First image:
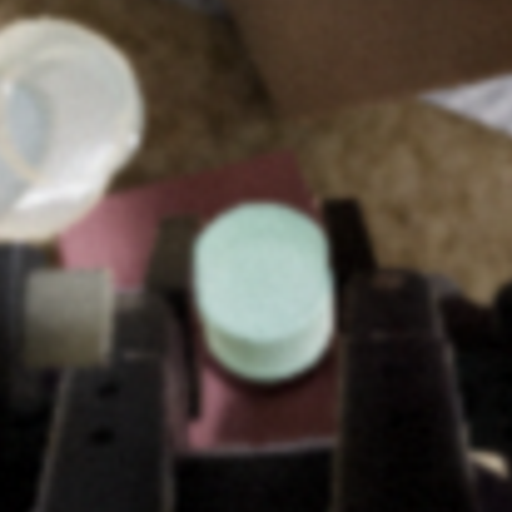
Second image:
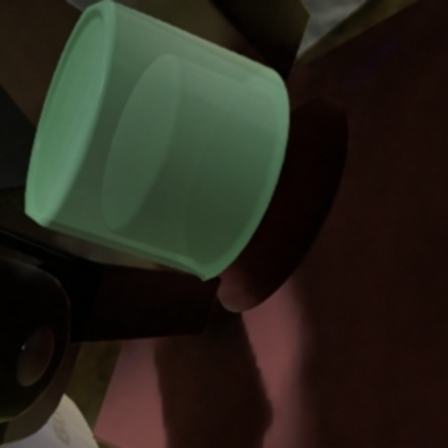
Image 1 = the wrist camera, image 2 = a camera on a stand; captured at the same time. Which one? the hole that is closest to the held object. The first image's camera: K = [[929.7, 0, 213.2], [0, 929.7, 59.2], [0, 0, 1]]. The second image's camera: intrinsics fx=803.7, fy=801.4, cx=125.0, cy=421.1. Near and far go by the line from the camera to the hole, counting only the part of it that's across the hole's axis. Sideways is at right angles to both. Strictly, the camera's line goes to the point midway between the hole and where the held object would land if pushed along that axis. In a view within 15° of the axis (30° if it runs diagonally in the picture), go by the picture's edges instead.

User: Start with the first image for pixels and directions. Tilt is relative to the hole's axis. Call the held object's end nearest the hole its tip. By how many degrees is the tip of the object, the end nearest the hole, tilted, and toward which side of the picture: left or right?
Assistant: 4° to the right
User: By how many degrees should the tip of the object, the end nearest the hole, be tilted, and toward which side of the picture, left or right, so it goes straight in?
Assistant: 4° to the left
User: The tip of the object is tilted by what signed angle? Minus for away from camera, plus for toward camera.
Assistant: -3°
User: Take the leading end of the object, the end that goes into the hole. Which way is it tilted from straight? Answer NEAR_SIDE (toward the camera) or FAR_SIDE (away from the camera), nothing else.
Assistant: FAR_SIDE
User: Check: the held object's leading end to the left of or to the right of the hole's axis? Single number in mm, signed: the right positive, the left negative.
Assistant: 0.7
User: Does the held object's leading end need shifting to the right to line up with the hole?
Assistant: no
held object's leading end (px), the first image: (267, 314)
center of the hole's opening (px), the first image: (263, 328)
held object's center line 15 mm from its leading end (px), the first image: (262, 281)
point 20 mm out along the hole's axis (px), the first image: (265, 279)
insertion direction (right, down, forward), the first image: [0.02, 0.65, 0.76]
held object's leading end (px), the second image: (229, 179)
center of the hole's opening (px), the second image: (274, 206)
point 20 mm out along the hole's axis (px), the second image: (122, 135)
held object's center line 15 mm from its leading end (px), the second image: (109, 135)
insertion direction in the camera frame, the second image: [0.89, 0.30, 0.34]
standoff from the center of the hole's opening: 6.6 mm
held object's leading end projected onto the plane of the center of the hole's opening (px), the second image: (277, 201)
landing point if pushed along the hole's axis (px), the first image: (266, 329)
